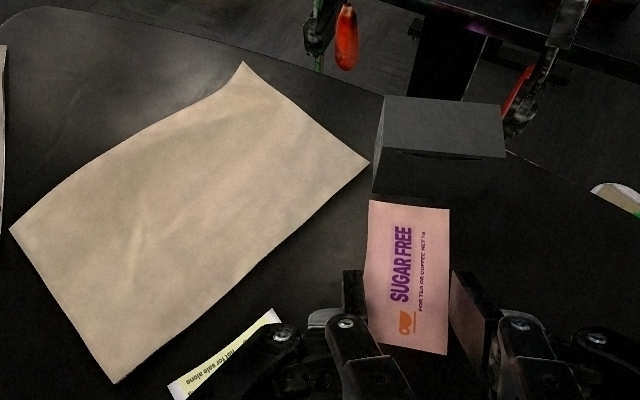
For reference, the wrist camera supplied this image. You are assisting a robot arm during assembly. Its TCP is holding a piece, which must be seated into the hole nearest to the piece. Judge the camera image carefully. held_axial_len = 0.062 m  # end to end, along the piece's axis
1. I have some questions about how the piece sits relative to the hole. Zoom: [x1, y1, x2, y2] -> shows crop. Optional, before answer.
[280, 120, 560, 400]
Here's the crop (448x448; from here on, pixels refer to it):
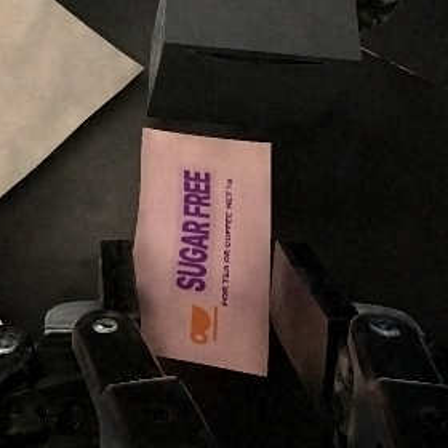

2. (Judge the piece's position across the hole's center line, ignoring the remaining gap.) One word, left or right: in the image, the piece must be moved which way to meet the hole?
right

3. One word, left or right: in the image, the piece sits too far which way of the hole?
left

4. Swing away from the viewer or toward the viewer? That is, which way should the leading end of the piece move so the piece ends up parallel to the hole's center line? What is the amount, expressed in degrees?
away, 1°

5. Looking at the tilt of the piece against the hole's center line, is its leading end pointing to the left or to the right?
right

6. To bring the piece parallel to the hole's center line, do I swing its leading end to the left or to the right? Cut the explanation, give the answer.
left

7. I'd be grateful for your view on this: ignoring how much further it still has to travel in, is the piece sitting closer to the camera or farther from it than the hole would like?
farther

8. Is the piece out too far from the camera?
Yes
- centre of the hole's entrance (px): [257, 60]
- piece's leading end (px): [206, 135]
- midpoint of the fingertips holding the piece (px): [197, 275]
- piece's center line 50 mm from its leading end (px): [197, 316]
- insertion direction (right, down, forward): [0.11, -0.88, 0.47]
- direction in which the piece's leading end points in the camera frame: [0.13, -0.88, 0.45]

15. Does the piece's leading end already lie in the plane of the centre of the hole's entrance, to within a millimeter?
no
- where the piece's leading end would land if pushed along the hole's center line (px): [207, 64]
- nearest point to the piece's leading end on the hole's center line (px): [259, 133]
